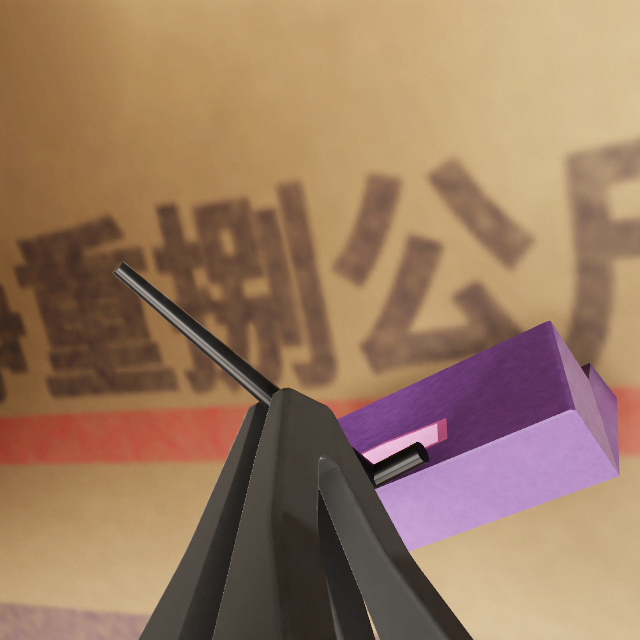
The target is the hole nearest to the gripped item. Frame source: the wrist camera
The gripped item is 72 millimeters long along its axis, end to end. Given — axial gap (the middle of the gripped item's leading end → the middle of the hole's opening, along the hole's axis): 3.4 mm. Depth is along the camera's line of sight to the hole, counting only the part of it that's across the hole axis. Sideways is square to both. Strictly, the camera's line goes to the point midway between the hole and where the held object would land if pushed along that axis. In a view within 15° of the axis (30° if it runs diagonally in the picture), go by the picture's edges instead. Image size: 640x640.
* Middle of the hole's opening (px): (382, 455)
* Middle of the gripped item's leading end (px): (376, 485)
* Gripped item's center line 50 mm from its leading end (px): (210, 344)
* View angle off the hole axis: 55°
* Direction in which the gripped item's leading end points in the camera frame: [0.66, 0.62, 0.42]
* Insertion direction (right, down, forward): [0.58, 0.71, 0.40]
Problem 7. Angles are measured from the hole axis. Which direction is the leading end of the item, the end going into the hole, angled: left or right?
right
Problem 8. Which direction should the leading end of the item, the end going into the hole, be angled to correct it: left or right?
left
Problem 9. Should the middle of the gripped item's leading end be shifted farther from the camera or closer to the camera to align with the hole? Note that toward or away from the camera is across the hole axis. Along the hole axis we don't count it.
Farther
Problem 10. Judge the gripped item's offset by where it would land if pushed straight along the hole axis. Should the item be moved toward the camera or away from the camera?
away from the camera
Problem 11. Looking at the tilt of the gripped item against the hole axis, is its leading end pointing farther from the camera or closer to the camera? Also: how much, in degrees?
Farther, 1°
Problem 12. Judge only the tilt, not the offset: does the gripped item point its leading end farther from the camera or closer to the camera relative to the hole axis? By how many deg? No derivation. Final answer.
Farther, 1°
